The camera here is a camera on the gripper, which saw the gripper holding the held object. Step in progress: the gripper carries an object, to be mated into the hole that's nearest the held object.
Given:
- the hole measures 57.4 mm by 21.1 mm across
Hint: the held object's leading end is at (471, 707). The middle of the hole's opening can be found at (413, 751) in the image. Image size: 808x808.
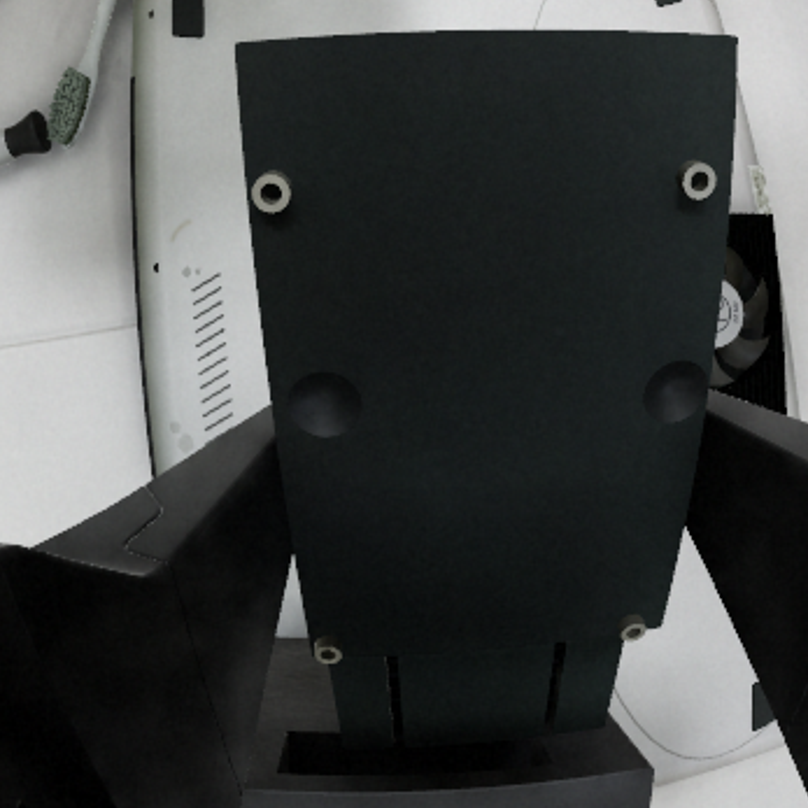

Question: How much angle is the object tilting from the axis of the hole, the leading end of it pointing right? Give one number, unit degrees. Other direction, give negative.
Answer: 1

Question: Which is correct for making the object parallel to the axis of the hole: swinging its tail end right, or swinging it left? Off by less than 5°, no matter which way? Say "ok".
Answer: ok

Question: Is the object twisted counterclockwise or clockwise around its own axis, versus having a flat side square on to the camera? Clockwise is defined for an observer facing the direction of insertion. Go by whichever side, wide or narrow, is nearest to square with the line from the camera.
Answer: Counterclockwise

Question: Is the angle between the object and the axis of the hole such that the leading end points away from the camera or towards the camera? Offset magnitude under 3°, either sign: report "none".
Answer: Away

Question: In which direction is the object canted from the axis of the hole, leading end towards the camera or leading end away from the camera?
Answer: Away

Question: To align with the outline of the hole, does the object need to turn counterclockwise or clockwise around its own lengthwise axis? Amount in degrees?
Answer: Counterclockwise, 2°

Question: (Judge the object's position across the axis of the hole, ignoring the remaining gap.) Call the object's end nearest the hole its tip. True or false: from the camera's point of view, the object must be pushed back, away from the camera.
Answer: False

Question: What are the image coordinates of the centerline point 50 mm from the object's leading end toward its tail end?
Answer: (475, 545)

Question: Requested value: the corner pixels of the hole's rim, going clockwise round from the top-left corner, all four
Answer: (286, 731), (532, 724), (553, 764), (276, 773)

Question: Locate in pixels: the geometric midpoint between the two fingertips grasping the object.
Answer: (467, 428)

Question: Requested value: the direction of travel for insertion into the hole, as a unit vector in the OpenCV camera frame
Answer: [0.01, 0.99, -0.16]

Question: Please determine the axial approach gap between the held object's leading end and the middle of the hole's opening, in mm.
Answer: 8.5 mm

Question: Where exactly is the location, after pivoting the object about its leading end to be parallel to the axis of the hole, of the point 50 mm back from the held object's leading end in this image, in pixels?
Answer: (472, 494)

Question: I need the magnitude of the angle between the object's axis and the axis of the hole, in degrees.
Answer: 28°

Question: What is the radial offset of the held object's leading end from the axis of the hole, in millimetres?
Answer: 14.0 mm
